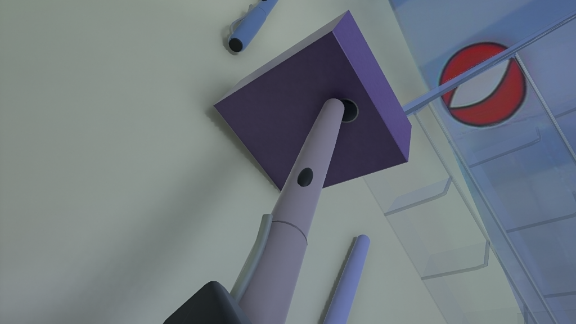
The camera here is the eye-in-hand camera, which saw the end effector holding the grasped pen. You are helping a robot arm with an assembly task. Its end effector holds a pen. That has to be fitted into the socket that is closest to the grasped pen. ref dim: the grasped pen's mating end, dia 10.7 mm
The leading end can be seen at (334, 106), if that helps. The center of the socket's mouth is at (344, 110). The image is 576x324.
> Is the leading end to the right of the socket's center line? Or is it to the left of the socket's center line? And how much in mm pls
Left, 5.4 mm
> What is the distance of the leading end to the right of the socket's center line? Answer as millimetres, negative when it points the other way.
-5.4
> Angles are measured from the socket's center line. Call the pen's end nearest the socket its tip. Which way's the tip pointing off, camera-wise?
Away from the camera.
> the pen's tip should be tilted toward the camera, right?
yes
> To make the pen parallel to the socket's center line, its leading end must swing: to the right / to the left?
Right
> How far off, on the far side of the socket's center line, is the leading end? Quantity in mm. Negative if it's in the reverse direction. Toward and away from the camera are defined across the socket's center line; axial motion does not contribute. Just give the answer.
-1.5
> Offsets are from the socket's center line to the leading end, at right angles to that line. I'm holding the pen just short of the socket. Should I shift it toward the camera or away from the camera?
I should shift it away from the camera.
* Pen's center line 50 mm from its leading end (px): (311, 166)
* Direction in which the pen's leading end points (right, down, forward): [0.27, -0.56, 0.79]
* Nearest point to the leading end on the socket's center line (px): (343, 113)
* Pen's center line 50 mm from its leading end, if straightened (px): (303, 170)
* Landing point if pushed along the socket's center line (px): (335, 103)
